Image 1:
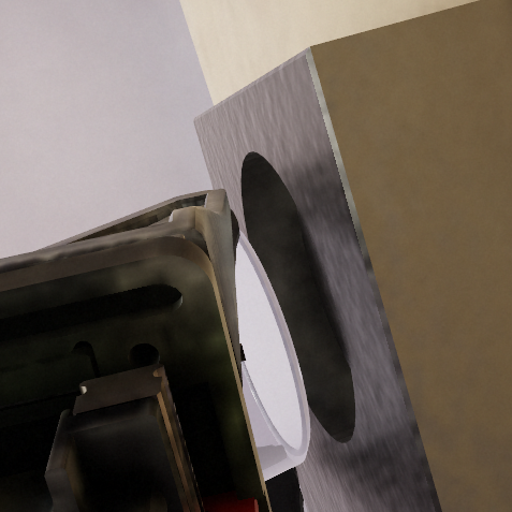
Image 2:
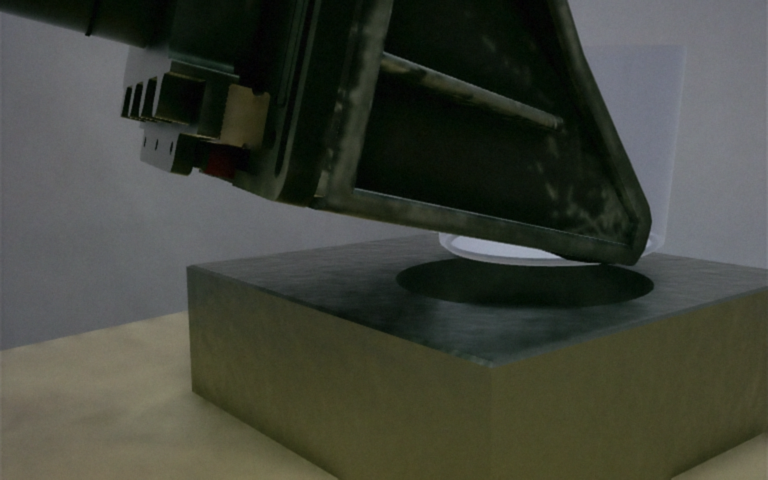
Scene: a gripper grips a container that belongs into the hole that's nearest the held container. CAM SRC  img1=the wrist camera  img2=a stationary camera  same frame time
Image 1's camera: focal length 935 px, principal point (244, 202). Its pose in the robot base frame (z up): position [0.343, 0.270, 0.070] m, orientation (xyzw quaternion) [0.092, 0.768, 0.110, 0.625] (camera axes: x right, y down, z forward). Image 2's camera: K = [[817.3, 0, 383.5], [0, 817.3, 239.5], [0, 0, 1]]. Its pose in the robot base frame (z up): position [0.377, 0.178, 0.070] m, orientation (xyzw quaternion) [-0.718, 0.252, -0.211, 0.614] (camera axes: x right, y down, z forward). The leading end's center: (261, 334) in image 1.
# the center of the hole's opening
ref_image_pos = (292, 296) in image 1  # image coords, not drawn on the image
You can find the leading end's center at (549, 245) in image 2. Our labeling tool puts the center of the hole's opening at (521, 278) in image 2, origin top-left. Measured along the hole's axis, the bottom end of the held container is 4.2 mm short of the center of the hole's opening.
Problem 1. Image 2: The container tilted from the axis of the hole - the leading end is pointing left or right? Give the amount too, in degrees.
right, 1°
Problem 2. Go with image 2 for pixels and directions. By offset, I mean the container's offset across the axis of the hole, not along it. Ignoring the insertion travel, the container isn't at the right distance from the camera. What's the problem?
It's too far from the camera.
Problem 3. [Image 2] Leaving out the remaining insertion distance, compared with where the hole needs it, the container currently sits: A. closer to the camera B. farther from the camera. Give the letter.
B
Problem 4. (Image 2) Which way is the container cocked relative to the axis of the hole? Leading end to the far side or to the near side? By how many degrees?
far side, 1°
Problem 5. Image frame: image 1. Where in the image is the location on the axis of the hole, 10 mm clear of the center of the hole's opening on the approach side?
(241, 312)
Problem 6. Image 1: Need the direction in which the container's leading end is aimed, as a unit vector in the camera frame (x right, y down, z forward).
[0.93, -0.29, 0.23]
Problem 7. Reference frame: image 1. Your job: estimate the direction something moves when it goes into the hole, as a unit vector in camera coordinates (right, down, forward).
[0.94, -0.28, 0.20]
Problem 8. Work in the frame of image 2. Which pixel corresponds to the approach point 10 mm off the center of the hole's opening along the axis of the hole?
(522, 233)
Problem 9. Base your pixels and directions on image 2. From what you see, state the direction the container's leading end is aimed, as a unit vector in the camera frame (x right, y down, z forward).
[0.04, 0.98, 0.17]
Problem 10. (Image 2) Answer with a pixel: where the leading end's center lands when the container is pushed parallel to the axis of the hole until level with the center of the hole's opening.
(548, 262)
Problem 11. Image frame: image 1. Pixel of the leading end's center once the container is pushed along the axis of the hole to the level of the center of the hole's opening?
(280, 328)
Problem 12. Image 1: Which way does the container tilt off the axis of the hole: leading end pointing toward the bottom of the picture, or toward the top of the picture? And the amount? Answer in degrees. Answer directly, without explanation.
up, 1°
